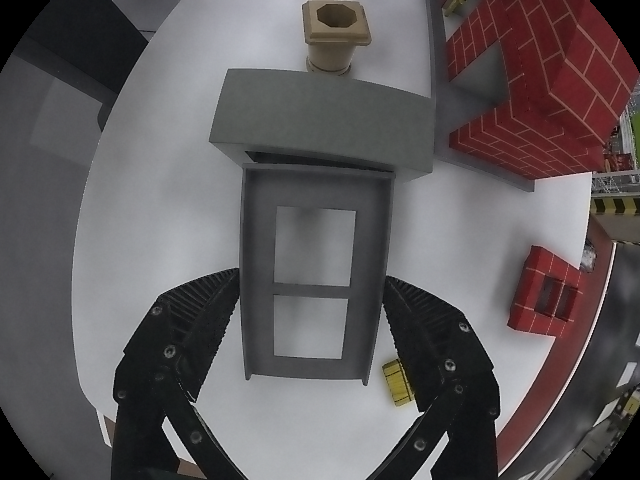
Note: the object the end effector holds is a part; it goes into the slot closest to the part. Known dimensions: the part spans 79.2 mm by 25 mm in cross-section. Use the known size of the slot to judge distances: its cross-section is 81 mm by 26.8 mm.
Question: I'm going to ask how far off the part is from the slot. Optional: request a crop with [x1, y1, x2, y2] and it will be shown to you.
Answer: [140, 70, 520, 450]
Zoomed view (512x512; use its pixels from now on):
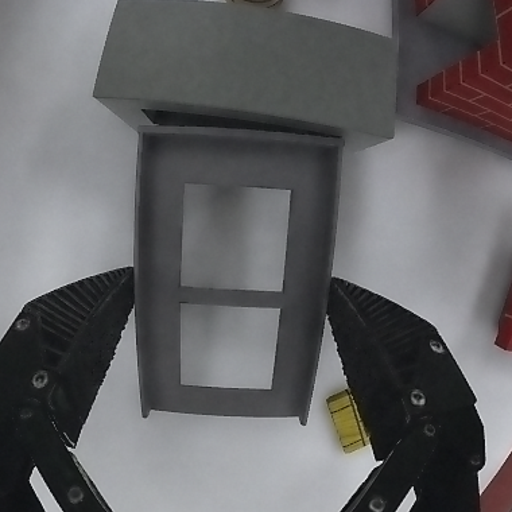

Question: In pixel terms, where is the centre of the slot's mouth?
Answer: [240, 127]

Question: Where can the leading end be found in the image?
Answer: [241, 133]

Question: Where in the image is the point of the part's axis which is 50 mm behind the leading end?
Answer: [233, 254]

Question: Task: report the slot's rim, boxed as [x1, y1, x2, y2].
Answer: [140, 108, 342, 147]

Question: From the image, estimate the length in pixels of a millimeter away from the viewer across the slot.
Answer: 0.5

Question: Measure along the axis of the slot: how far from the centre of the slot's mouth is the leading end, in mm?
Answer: 3.8 mm

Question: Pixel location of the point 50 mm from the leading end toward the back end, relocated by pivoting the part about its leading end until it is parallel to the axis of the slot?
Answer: [225, 255]

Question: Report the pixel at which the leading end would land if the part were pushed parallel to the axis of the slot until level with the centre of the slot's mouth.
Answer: [242, 124]

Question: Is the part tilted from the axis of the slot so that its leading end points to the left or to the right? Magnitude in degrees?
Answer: Left, 4°

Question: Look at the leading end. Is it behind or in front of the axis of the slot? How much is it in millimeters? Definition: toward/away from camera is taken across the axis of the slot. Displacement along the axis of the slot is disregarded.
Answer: Can't tell exactly from this view: probably between 10.0 mm in front and 1.0 mm behind. A closer look or another angle would help.

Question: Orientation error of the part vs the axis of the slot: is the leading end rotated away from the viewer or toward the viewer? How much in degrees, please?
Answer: Toward, 4°

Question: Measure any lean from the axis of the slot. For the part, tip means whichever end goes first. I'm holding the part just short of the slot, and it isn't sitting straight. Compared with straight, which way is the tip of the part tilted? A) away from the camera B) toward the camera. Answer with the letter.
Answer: B

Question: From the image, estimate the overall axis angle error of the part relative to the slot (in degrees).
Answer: 5°
